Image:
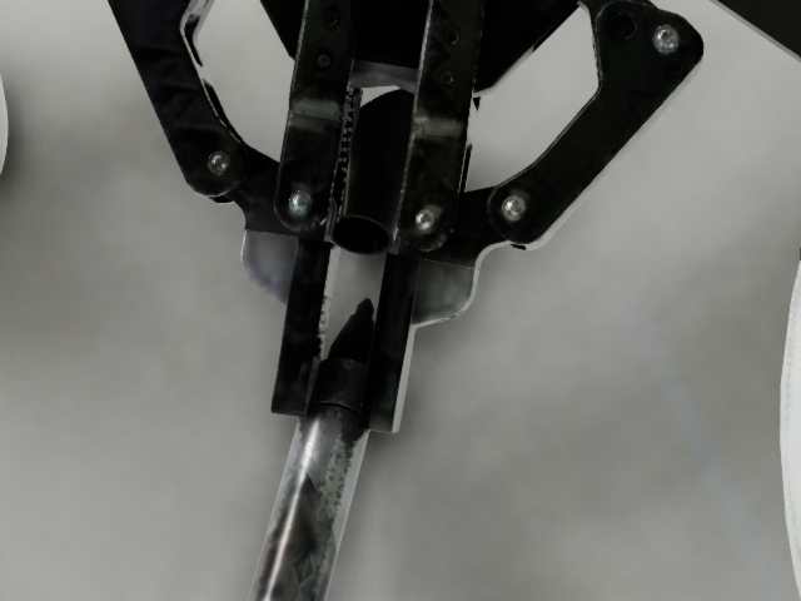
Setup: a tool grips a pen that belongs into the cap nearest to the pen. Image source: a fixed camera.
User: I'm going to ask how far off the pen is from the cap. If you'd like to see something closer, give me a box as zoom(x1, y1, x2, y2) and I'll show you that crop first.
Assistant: zoom(270, 190, 520, 440)
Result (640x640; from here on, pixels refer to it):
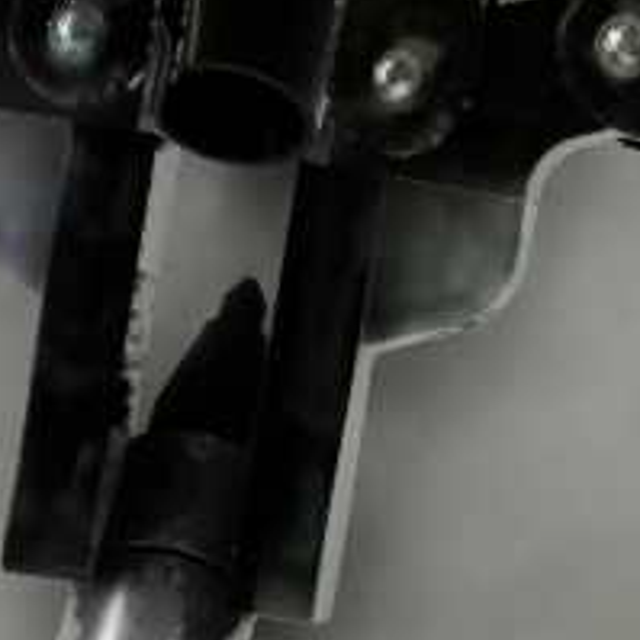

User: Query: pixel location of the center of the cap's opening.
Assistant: [229, 114]

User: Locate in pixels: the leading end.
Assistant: [251, 280]

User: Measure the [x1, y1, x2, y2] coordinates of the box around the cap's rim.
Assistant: [153, 68, 306, 159]

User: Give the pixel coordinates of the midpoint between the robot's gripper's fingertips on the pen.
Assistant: [166, 594]

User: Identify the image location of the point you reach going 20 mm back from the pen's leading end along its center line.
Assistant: [203, 455]

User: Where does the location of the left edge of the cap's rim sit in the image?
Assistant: [154, 95]

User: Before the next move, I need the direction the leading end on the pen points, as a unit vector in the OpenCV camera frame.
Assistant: [0.19, -0.74, 0.64]

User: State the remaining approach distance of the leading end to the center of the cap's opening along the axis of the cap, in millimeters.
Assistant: 16.6 mm

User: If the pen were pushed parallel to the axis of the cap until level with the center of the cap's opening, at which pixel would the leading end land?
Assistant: [288, 124]

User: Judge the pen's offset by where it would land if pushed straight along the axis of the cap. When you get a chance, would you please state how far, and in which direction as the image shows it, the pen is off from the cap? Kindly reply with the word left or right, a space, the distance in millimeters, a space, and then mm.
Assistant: right 5.2 mm

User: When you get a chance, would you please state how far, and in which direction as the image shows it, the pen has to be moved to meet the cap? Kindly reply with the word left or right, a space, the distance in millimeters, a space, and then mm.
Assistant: left 5.2 mm

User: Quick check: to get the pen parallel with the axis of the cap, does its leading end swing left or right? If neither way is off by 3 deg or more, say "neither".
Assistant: neither

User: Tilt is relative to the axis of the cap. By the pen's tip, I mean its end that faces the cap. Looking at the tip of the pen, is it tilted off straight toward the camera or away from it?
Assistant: Away

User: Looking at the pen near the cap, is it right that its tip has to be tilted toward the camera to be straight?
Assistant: Yes
